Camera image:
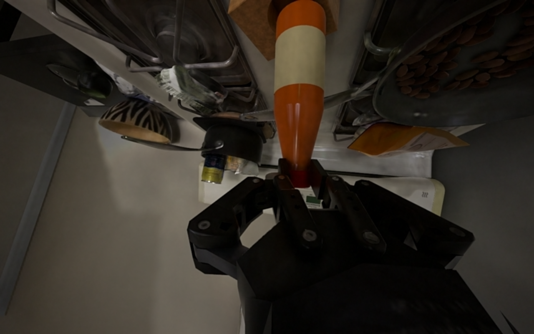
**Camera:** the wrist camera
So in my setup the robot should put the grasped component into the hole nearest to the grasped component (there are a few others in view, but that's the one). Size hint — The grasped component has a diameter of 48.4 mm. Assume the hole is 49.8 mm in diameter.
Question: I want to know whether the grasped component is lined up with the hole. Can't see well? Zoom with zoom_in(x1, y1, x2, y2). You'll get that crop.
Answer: zoom_in(210, 0, 450, 240)
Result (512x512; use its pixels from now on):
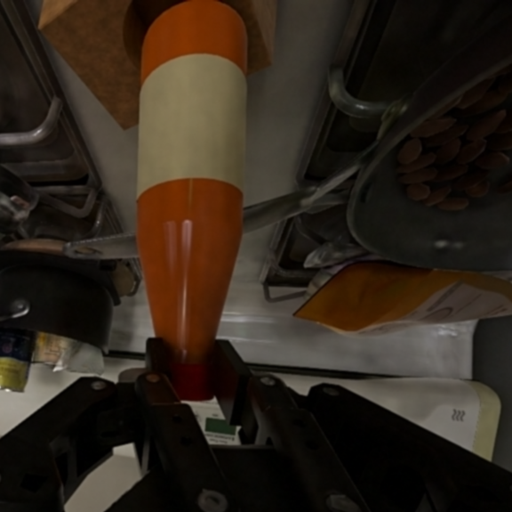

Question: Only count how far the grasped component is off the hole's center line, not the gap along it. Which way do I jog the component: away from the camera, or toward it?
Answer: away

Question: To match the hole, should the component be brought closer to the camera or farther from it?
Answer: Farther

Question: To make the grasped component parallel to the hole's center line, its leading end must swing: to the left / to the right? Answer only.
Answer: right

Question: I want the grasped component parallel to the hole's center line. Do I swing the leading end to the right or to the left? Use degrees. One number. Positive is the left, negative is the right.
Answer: -6

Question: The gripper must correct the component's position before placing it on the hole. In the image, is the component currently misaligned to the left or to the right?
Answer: To the right

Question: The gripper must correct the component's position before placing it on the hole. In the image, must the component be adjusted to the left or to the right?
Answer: To the left

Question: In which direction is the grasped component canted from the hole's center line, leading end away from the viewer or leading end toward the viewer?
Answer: toward

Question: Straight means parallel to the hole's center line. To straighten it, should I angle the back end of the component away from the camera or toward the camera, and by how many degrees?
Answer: Toward the camera, 9 degrees
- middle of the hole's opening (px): [174, 37]
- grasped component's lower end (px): [193, 44]
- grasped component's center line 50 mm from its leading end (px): [190, 150]
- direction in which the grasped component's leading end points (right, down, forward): [0.03, -1.00, 0.02]
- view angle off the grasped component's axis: 49°
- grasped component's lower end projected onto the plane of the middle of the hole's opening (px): [194, 37]
